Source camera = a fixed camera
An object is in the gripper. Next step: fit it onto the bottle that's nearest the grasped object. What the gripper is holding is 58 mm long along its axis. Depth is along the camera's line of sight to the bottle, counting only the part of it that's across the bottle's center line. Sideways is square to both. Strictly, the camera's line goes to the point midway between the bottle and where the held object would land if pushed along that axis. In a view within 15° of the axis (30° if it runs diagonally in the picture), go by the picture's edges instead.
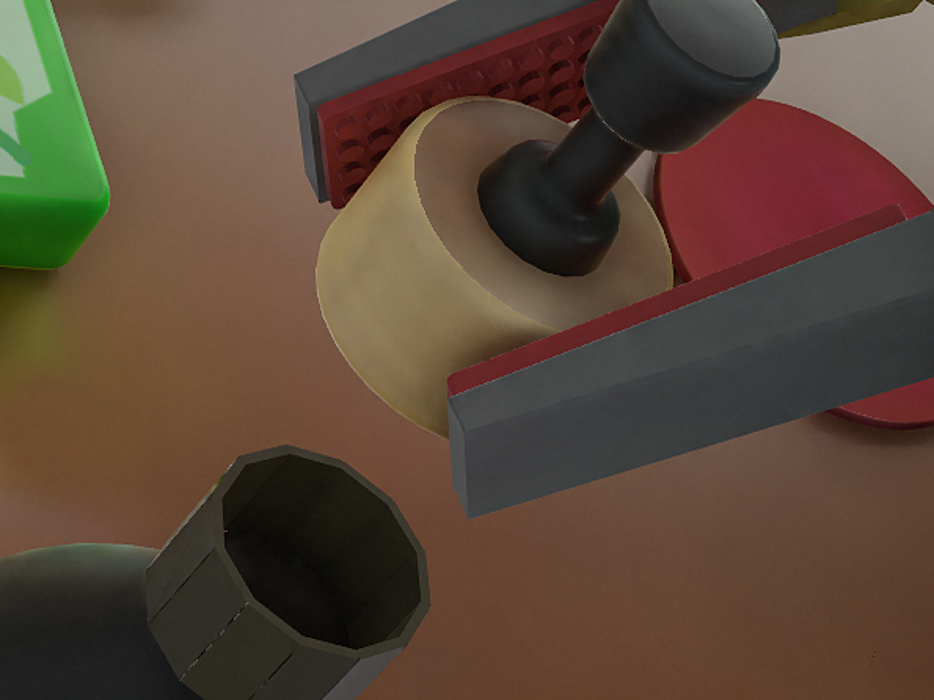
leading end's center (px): (447, 328)
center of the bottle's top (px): (322, 550)
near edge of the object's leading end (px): (378, 404)
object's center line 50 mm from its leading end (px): (672, 63)
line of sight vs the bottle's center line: 46°
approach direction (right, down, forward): [-0.49, 0.55, 0.68]
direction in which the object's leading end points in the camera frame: [-0.48, 0.56, 0.67]
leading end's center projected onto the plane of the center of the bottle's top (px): (307, 487)
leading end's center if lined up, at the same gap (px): (465, 393)
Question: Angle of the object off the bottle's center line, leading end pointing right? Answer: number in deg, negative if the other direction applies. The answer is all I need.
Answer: 1
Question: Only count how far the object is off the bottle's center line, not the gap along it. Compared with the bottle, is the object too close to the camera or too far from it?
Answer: Too far
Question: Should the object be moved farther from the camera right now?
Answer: No
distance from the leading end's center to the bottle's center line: 9.6 mm
